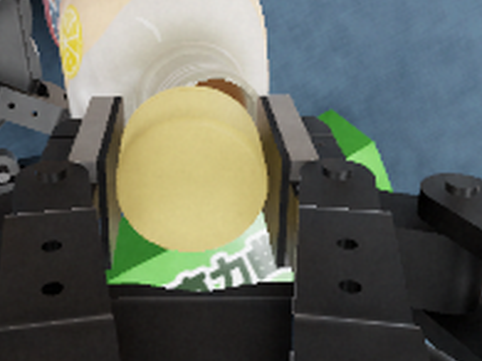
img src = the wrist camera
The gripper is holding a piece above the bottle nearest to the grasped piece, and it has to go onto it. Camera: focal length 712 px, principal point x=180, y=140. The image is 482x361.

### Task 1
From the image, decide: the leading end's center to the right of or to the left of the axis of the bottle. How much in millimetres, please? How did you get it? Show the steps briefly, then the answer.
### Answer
Leading end at x=190, y=150, bottle at x=212, y=126
Gap along the axis ≈ 8.5 mm
Pushed straight on, it lands at x=181, y=137
Its miss has a component of 31.0 px left
Scale that way ≈ 4.19 px/mm
Offset = 31.0 / 4.19 = 7.4 mm
Final answer: 7.4 mm left

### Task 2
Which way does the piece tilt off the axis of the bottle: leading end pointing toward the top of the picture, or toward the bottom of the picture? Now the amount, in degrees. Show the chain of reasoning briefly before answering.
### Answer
Leading end at x=190, y=150
10 mm back along its center line: x=191, y=170
If it were straight, that would be at x=201, y=168
The difference has a component of 1.5 px toward the bottom of the picture
At about 4.4 px/mm, that's 1.5 / 4.4 = 0.3 mm
Its rear end leans asin(0.3 / 10) = 2° that way, so its leading end points toward the top of the picture
Final answer: 2 degrees up

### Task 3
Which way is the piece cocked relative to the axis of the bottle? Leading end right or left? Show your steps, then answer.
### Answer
Leading end at x=190, y=150
10 mm back along its center line: x=191, y=170
If it were straight, that would be at x=201, y=168
The difference has a component of 10.3 px left
At about 4.68 px/mm, that's 10.3 / 4.68 = 2.2 mm
Its rear end leans asin(2.2 / 10) = 13° that way, so its leading end points right
Final answer: right

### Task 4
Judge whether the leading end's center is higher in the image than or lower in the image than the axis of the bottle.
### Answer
lower

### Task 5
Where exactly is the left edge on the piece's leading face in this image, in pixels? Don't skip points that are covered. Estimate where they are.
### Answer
x=120, y=150

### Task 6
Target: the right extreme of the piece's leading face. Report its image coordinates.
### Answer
x=260, y=151

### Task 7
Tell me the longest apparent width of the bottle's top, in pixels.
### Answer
111

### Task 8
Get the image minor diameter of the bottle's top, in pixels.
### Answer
99

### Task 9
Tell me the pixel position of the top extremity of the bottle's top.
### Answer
x=213, y=72
